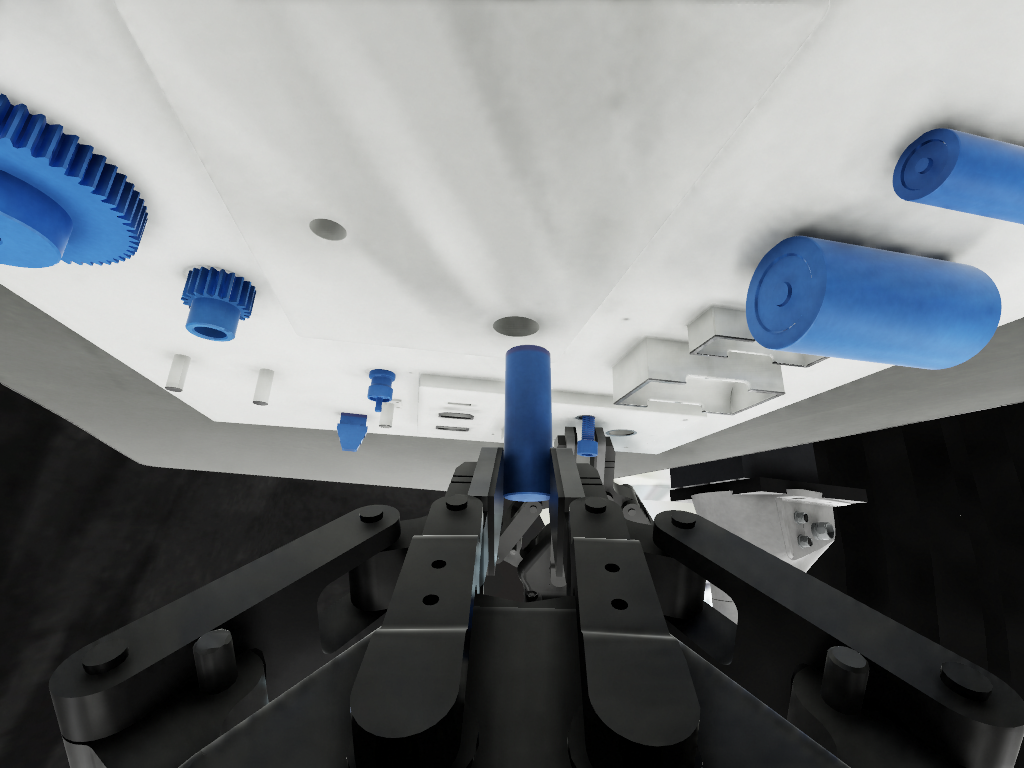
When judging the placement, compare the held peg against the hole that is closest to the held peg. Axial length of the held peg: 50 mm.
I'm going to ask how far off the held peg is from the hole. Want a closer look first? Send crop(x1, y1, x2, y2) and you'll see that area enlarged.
crop(390, 290, 640, 540)
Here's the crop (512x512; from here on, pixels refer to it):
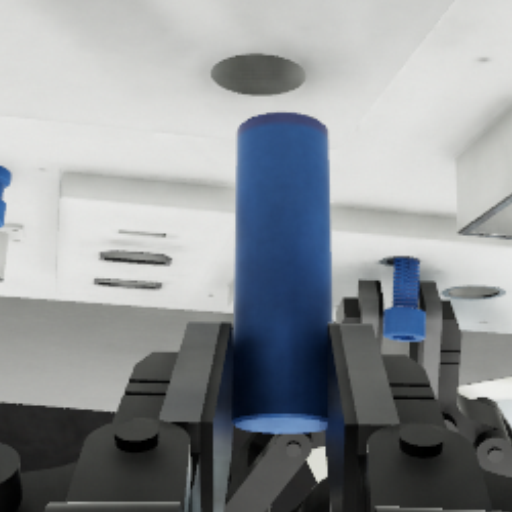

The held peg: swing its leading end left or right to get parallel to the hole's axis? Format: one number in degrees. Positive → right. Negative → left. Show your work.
Leading end at (282, 131)
50 mm back along its center line: (281, 424)
If it were straight, that would be at (275, 426)
The difference has a component of 6.3 px right
At about 6.43 px/mm, that's 6.3 / 6.43 = 1.0 mm
Its tail end leans asin(1.0 / 50) = 1° that way, so its leading end points left
Answer: 1

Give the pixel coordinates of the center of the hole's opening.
(258, 76)

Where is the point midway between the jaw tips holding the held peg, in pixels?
(279, 400)

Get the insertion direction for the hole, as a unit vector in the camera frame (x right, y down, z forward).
[0.03, -0.95, 0.32]

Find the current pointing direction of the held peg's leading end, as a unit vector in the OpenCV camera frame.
[0.01, -0.93, 0.37]

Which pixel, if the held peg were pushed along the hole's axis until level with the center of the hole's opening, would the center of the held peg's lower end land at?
(283, 75)
